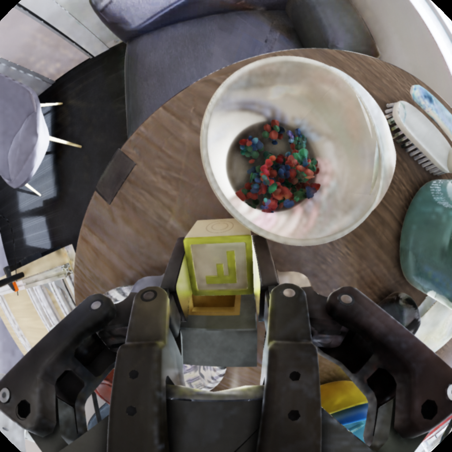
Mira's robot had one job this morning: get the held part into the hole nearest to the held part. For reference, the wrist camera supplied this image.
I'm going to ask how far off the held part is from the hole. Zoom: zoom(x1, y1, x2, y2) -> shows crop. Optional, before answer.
zoom(130, 180, 330, 380)
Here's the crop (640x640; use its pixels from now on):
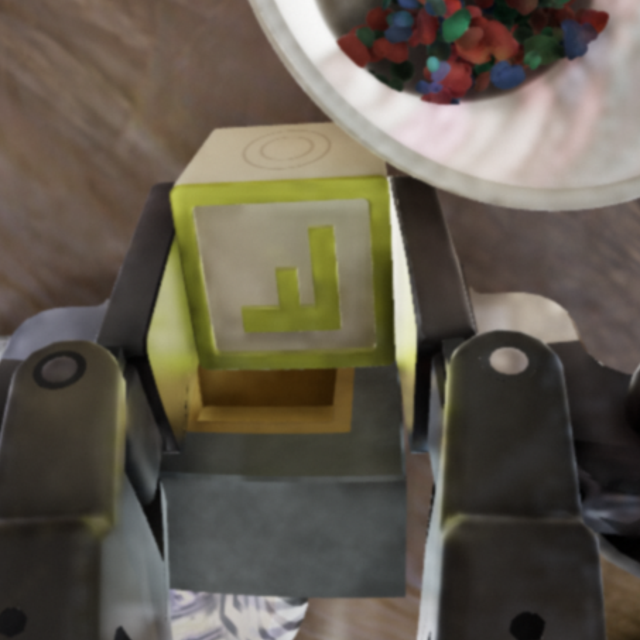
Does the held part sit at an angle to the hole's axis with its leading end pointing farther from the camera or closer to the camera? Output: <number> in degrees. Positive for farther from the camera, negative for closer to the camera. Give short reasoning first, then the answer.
Leading end at [303, 316]
20 mm back along its center line: [293, 204]
If it were straight, that would be at [293, 199]
The difference has a component of 3.5 px closer to the camera
At about 1.65 px/mm, that's 3.5 / 1.65 = 2.1 mm
Its rear end leans asin(2.1 / 20) = 6° that way, so its leading end points farther from the camera
Answer: +6
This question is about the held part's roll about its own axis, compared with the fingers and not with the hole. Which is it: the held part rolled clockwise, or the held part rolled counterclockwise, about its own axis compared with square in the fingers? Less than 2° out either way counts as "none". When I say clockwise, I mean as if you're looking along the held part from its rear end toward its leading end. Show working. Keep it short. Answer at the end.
Across its leading end, its midline runs from [217, 317] to [390, 312]
Square in the fingers, that would run from [217, 319] to [390, 310]
So it's rolled about 3° clockwise
Answer: clockwise
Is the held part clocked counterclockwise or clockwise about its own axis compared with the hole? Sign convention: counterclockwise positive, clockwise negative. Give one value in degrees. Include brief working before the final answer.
Across its leading end, its midline runs from [217, 317] to [390, 312]
Matched to the hole, that would run from [218, 316] to [390, 314]
So it's rolled about 2° counterclockwise
Answer: +2
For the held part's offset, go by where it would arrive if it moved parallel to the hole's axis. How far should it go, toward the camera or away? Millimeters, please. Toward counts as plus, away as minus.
-3.3 mm
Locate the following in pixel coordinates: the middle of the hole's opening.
[251, 372]
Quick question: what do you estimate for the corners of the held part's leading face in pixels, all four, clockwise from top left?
[232, 275], [385, 270], [396, 367], [199, 370]
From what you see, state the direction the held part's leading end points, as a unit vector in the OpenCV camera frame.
[0.07, 0.96, 0.28]
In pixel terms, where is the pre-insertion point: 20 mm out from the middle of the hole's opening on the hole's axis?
[239, 266]
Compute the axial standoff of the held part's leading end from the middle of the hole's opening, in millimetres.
11.4 mm
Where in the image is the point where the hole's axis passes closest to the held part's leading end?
[244, 313]
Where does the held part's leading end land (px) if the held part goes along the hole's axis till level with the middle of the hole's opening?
[307, 375]
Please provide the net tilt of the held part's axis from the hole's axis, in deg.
6°
